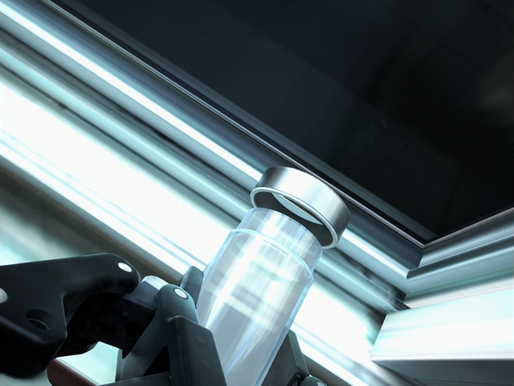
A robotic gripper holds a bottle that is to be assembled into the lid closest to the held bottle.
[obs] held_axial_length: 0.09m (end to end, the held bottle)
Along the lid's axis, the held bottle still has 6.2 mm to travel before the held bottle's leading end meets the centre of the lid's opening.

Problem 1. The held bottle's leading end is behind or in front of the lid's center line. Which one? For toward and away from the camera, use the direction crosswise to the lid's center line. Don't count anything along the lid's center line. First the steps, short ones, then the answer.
Leading end at (283, 234), lid at (292, 219)
Gap along the axis ≈ 6.2 mm
Pushed straight in, it lands at (290, 223)
Its miss has a component of 4.0 px away from the viewer
Scale that way ≈ 0.78 px/mm
Offset = 4.0 / 0.78 = 5.1 mm
=> behind

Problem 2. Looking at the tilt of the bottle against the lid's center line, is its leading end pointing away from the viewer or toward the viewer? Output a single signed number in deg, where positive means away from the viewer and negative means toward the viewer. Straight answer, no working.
5

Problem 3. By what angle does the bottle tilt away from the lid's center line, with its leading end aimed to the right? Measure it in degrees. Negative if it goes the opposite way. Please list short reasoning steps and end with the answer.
Leading end at (283, 234)
50 mm back along its center line: (226, 334)
If it were straight, that would be at (223, 333)
The difference has a component of 3.1 px to the right
At about 2.49 px/mm, that's 3.1 / 2.49 = 1.2 mm
Its rear end leans asin(1.2 / 50) = 1° that way, so its leading end points to the left
=> -1

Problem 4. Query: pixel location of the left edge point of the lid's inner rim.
(253, 196)

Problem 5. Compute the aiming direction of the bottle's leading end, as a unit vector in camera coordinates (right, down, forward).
[0.48, -0.76, 0.44]

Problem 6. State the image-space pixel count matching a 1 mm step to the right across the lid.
2.3
